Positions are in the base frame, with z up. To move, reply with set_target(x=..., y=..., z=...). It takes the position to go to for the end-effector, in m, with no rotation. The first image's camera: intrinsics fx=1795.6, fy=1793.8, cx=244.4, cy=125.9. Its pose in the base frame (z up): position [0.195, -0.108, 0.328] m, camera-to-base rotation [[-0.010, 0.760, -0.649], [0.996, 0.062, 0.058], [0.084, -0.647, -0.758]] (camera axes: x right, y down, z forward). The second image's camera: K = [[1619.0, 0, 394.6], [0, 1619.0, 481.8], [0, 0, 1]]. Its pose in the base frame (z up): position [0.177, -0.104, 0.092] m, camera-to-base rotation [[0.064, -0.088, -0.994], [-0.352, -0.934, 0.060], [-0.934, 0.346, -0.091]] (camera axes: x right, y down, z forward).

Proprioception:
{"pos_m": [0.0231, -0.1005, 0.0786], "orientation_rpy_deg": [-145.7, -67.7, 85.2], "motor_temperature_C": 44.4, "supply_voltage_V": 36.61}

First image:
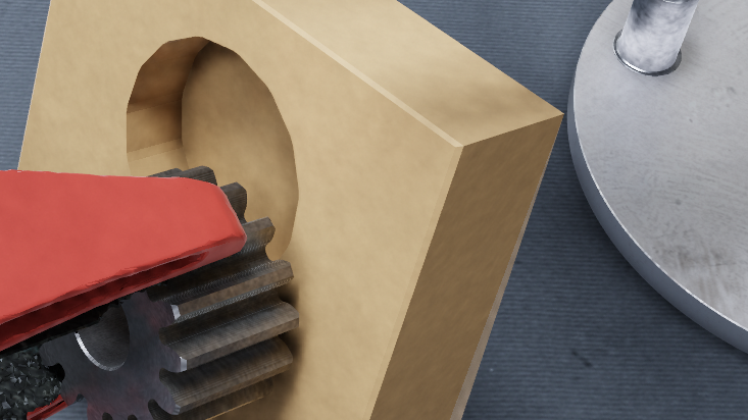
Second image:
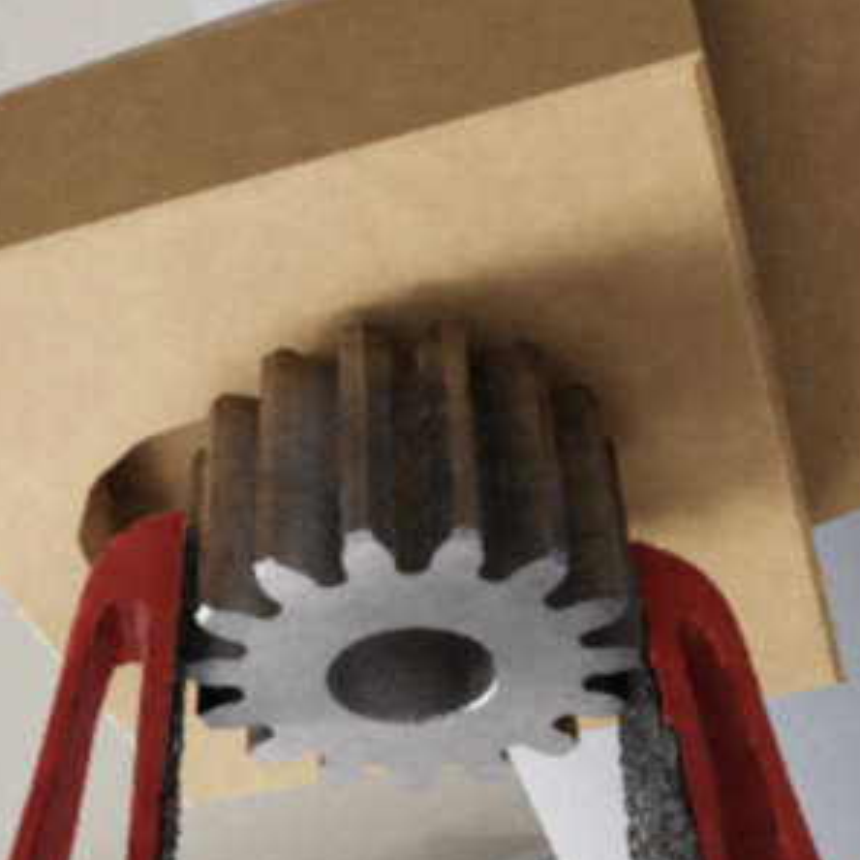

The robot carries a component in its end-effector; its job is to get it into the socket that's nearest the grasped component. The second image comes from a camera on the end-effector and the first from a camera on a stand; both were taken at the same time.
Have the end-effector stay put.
set_target(x=0.0231, y=-0.1005, z=0.0786)
